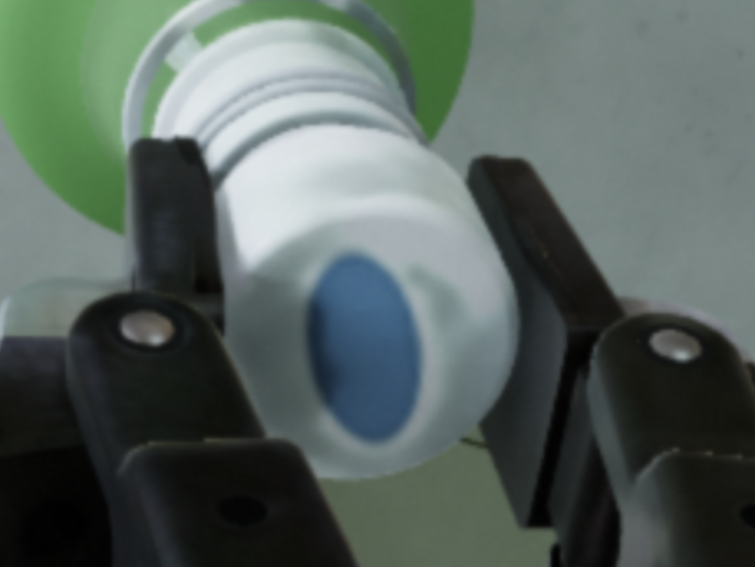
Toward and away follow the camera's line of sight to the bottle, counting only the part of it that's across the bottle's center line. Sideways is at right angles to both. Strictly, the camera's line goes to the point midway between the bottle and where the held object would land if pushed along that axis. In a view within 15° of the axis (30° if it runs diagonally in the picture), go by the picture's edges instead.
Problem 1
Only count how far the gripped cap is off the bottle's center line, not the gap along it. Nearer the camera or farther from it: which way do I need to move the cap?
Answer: Nearer the camera.

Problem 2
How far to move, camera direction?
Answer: 3.1 mm toward the camera.

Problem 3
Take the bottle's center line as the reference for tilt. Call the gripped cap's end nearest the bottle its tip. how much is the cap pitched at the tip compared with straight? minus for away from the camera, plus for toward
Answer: -5°

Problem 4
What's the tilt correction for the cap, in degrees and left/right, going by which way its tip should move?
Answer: 3° left

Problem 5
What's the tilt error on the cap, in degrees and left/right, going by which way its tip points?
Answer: 3° right
